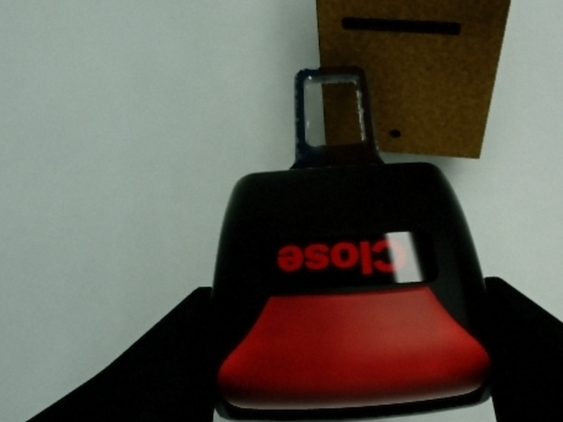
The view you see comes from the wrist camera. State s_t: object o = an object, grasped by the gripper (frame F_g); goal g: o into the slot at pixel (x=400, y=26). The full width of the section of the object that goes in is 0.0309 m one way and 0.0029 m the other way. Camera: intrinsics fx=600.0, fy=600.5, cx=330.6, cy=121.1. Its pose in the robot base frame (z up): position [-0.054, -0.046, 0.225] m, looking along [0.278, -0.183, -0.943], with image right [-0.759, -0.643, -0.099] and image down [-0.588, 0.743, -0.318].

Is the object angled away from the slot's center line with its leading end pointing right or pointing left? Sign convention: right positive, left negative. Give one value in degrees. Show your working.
Leading end at x=330, y=68
50 mm back along its center line: x=341, y=224
If it were straight, that would be at x=297, y=218
The difference has a component of 44.7 px right
At about 4.66 px/mm, that's 44.7 / 4.66 = 9.6 mm
Its back end leans asin(9.6 / 50) = 11° that way, so its leading end points left
So: -11

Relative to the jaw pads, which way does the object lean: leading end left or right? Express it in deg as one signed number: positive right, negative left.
-2

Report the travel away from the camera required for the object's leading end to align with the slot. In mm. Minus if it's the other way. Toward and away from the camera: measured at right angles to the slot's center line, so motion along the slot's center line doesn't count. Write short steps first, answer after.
Leading end at x=330, y=68, slot at x=400, y=26
Gap along the axis ≈ 10.1 mm
Pushed straight in, it lands at x=335, y=46
Its miss has a component of 30.0 px farther from the camera
Scale that way ≈ 2.91 px/mm
Offset = 30.0 / 2.91 = 10.3 mm
So: -10.3

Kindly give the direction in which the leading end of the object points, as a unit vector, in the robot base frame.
[0.66, -0.63, -0.41]

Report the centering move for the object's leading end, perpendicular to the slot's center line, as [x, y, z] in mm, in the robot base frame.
[-12.9, -13.1, 7.2]

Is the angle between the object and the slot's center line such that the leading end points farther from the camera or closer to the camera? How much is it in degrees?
1 degree closer

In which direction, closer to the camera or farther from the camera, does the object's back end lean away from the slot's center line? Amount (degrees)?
1 degree farther

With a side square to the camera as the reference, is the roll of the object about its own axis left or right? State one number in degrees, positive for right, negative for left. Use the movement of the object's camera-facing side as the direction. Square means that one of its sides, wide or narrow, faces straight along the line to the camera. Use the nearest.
1

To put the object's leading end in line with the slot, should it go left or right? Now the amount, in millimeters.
16.9 mm right

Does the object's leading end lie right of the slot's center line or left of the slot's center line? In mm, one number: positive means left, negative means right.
16.9

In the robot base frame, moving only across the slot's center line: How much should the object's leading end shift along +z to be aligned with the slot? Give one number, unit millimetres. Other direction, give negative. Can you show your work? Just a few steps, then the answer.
Move right ≈ 16.9 mm, along [-0.85, -0.51, -0.11]
Move farther from the camera ≈ -10.3 mm, along [-0.14, 0.44, -0.89]
z: 16.9 × -0.11 + -10.3 × -0.89 = 7.3 mm
So: 7.3

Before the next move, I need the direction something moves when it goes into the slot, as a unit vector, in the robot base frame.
[0.50, -0.74, -0.45]
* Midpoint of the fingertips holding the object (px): x=348, y=307
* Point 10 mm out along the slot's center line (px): x=398, y=48
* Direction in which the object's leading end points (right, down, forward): [-0.05, -0.73, 0.68]
